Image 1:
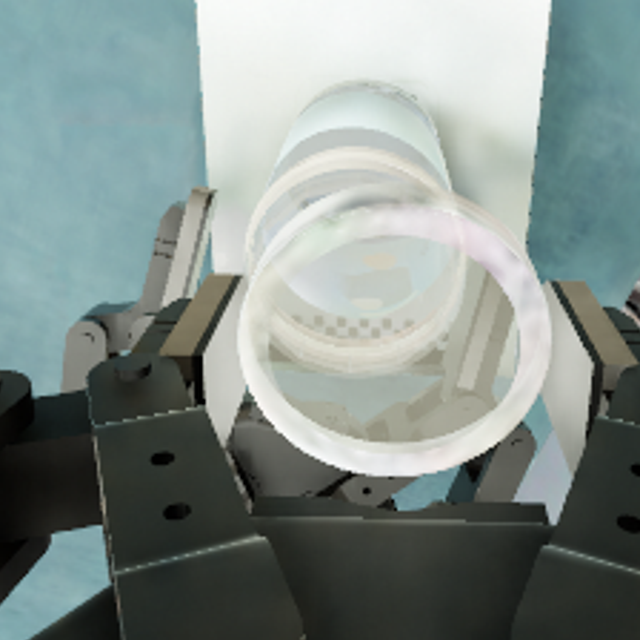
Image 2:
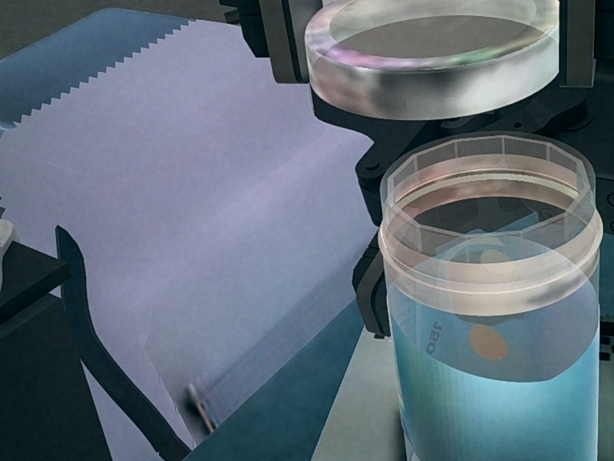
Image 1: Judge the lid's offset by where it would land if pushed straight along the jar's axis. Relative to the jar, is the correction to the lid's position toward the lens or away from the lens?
Away from the lens
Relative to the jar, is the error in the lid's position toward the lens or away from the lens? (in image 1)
Toward the lens
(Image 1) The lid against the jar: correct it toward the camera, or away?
away
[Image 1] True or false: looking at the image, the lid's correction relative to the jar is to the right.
False
